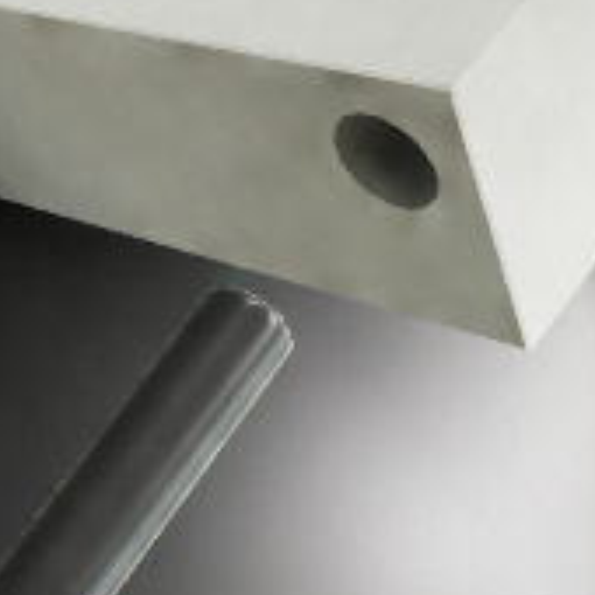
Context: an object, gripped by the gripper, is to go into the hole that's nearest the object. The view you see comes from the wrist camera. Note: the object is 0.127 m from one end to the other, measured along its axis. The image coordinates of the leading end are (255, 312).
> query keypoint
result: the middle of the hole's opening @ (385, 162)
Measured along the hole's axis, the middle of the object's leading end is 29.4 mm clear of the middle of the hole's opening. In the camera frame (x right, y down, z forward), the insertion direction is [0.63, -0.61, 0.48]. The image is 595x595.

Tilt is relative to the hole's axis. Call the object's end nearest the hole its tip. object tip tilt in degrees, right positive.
-4
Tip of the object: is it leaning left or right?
Left.
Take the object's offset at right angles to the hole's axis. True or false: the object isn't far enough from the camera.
True
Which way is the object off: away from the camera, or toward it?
toward
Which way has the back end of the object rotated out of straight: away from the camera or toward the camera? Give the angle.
Away from the camera, 6°
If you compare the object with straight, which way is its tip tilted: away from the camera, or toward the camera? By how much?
Toward the camera, 6 degrees
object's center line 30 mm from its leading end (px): (88, 539)
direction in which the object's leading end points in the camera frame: [0.59, -0.70, 0.40]
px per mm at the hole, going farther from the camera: 5.0
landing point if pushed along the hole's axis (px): (404, 136)
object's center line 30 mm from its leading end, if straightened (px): (78, 518)
